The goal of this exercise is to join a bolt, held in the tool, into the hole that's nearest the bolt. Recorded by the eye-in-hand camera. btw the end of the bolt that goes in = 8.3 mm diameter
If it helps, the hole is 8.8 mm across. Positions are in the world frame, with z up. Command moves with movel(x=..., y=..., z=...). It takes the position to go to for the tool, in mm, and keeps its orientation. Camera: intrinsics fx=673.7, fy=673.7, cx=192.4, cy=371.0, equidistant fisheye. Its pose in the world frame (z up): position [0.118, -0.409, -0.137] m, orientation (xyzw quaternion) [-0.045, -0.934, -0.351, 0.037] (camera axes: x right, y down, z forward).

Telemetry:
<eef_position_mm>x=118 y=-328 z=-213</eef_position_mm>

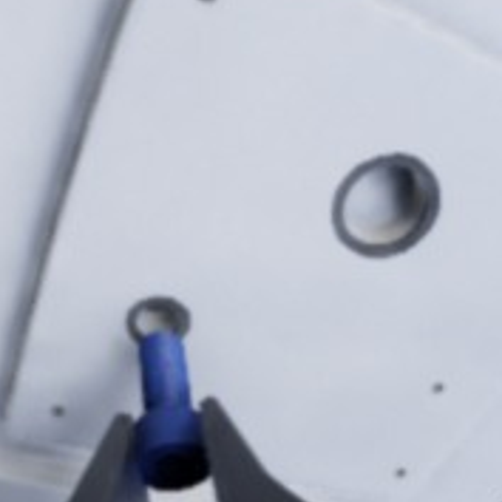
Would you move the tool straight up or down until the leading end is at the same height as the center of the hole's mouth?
movel(x=118, y=-328, z=-221)

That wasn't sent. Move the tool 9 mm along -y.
movel(x=118, y=-337, z=-213)
